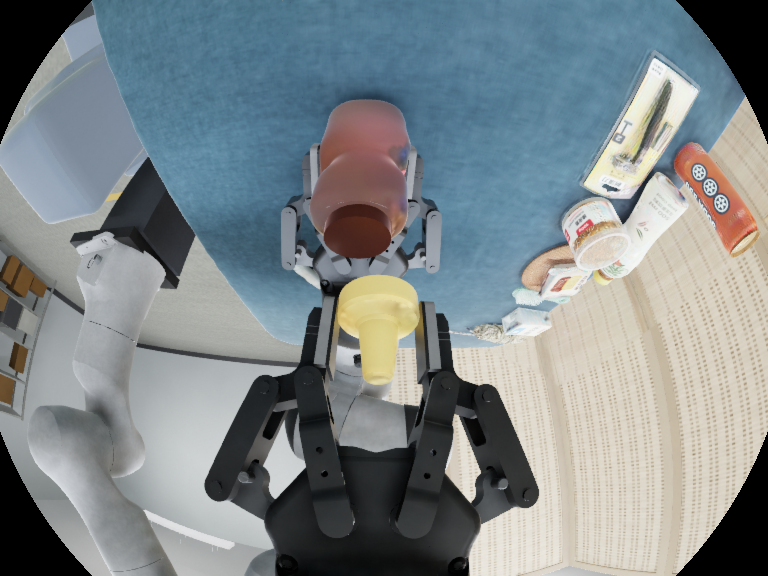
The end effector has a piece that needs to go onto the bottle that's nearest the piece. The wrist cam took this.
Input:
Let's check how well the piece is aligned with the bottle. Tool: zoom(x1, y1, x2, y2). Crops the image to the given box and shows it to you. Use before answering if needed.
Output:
zoom(260, 130, 520, 390)
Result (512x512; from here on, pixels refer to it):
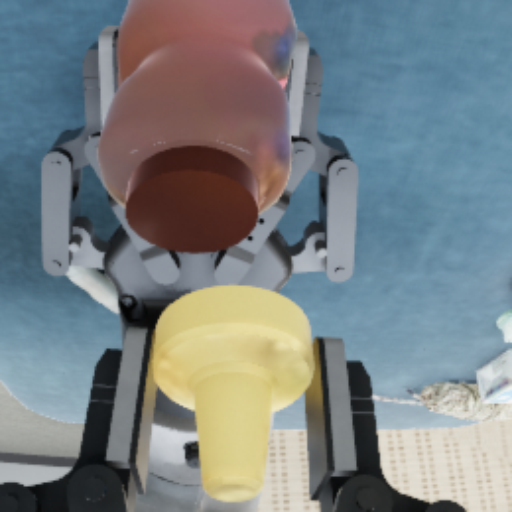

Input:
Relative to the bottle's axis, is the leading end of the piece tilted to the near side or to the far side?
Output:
Far side

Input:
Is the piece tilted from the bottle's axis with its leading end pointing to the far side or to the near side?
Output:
Far side
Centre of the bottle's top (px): (191,216)
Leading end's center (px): (233,335)
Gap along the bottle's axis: 28.6 mm
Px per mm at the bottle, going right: 3.7
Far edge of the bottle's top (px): (192,254)
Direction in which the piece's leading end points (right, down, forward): [0.00, -0.78, 0.63]

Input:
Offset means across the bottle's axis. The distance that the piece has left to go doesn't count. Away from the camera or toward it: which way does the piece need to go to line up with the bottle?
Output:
toward

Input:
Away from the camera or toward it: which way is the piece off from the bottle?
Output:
away
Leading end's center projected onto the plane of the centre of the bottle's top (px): (233,248)
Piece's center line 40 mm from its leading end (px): (231,475)
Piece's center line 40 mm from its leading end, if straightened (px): (233,483)

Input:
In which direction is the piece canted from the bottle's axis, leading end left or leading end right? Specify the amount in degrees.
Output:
Right, 1.1°
